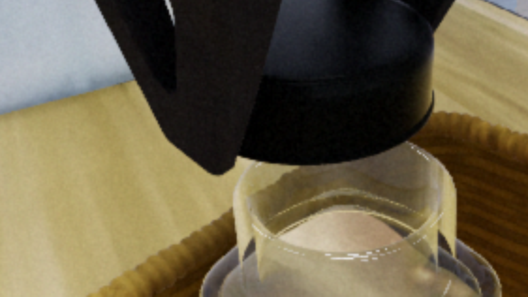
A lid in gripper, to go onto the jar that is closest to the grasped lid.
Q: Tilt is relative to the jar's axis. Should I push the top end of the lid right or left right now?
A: Left
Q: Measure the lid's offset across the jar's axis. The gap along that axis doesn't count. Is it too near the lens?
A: No
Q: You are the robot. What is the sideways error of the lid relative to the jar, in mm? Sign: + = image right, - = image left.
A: -5 mm
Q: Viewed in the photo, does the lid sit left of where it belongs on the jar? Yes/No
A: Yes
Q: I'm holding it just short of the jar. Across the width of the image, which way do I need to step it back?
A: To the right.
